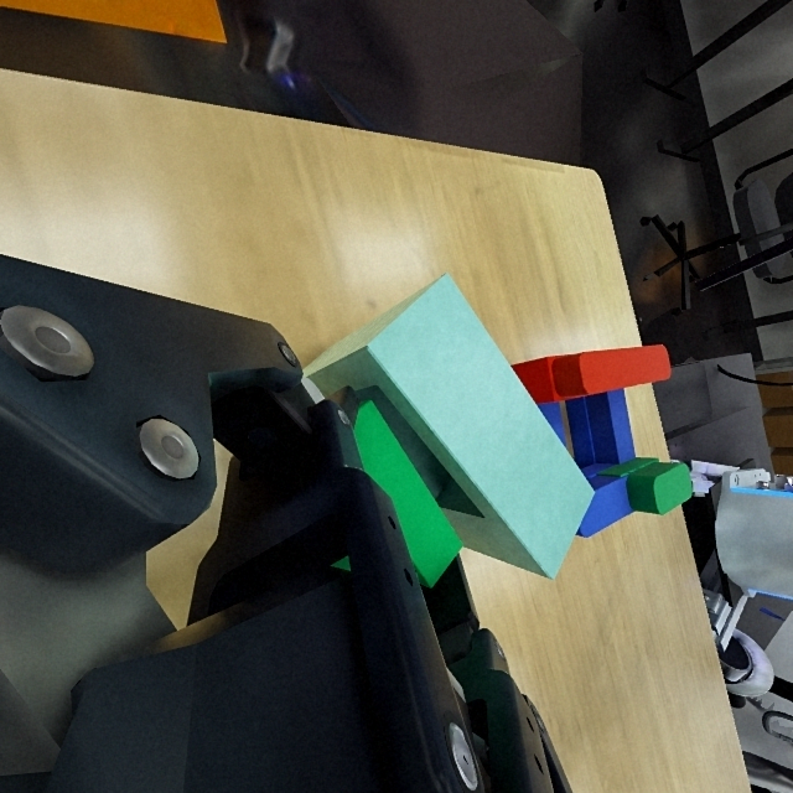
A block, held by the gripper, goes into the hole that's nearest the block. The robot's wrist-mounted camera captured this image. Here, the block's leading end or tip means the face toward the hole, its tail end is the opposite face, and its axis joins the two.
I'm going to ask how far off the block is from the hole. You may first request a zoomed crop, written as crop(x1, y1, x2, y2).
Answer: crop(300, 320, 560, 580)
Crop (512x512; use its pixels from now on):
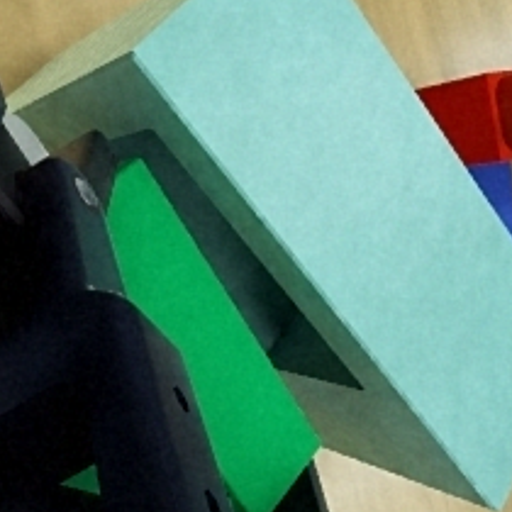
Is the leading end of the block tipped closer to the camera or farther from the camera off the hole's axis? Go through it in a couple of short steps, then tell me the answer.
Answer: Leading end at (187, 305)
10 mm back along its center line: (151, 340)
If it were straight, that would be at (154, 345)
The difference has a component of 1.4 px closer to the camera
At about 1.3 px/mm, that's 1.4 / 1.3 = 1.1 mm
Its tail end leans asin(1.1 / 10) = 6° that way, so its leading end points farther from the camera
Final answer: farther
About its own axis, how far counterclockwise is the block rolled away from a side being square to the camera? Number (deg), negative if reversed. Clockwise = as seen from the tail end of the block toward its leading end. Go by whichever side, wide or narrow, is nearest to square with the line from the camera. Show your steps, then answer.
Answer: Across its leading end, its midline runs from (98, 167) to (269, 430)
Square to the camera, that would run from (76, 186) to (306, 432)
So it's rolled about 24° clockwise
Final answer: -24
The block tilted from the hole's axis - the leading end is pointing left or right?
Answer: right
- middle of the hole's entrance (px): (214, 266)
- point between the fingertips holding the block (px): (160, 315)
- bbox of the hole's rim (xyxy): [74, 127, 366, 391]
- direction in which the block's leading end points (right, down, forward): [0.66, -0.53, 0.53]
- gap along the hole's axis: 10.3 mm
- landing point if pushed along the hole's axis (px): (219, 265)
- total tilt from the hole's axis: 9°
